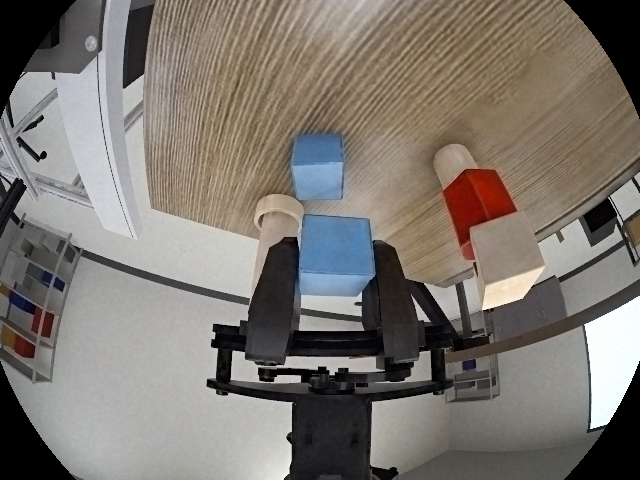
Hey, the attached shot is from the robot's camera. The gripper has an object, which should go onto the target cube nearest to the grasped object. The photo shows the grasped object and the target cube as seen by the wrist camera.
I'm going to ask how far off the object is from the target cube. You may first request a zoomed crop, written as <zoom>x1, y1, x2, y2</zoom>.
<zoom>260, 150, 440, 330</zoom>
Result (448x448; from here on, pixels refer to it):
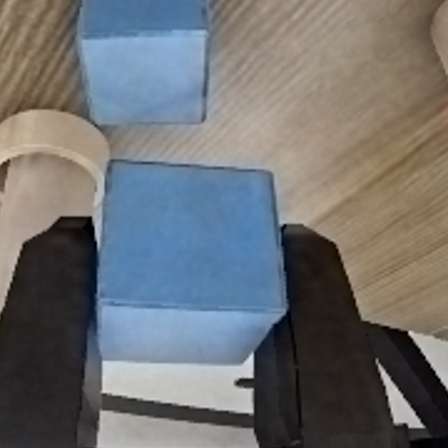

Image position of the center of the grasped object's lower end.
[179, 208]

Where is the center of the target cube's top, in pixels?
[146, 83]

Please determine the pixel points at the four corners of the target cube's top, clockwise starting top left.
[73, 34], [212, 31], [208, 126], [91, 128]

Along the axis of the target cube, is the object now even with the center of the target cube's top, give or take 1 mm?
No

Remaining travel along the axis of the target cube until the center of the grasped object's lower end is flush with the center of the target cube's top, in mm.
34.2 mm

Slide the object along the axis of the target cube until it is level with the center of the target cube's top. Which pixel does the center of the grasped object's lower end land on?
[178, 82]

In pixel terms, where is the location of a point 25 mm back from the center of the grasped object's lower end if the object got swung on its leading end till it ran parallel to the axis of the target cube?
[180, 330]

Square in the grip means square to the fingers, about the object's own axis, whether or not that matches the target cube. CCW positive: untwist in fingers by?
+7°

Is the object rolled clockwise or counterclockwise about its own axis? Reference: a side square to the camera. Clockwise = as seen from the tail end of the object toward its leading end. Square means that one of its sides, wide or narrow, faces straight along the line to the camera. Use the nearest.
Clockwise

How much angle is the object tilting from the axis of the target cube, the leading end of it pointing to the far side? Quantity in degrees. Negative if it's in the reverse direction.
-1

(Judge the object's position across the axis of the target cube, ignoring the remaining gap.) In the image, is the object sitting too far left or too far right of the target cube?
Right

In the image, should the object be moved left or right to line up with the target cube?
Left

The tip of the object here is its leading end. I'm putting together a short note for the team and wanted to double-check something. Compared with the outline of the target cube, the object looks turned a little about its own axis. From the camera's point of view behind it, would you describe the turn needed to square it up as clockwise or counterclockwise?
Counterclockwise

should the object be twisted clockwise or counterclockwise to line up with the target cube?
counterclockwise
